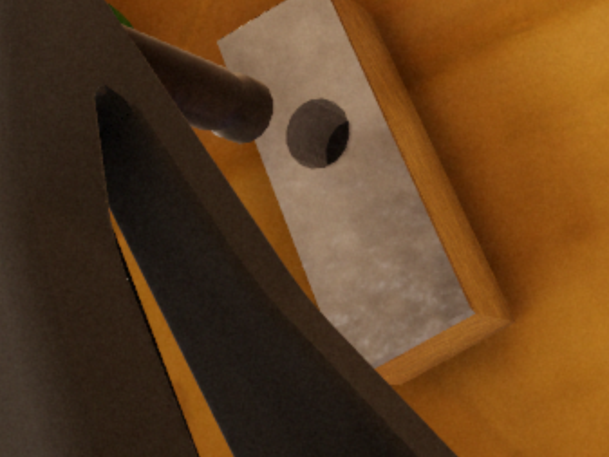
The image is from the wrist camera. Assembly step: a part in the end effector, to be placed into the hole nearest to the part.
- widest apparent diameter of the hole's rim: 72 px
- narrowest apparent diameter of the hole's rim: 62 px
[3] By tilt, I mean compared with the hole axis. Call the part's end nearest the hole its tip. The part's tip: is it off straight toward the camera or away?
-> Toward, by 6°.
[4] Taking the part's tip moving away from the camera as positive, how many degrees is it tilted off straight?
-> -6°
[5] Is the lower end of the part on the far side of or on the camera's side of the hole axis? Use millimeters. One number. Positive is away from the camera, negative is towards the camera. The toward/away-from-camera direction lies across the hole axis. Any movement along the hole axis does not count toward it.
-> 0
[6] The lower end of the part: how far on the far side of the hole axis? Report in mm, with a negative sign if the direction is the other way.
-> 0
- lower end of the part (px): (249, 111)
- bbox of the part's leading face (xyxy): [222, 80, 276, 144]
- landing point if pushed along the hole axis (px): (313, 141)
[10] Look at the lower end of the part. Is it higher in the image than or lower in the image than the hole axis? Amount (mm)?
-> lower, 1 mm
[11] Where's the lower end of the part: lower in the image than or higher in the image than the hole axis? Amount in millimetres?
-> lower, 1 mm
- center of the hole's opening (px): (317, 133)
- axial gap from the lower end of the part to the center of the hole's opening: 19 mm
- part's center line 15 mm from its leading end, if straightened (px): (187, 83)
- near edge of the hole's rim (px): (346, 146)
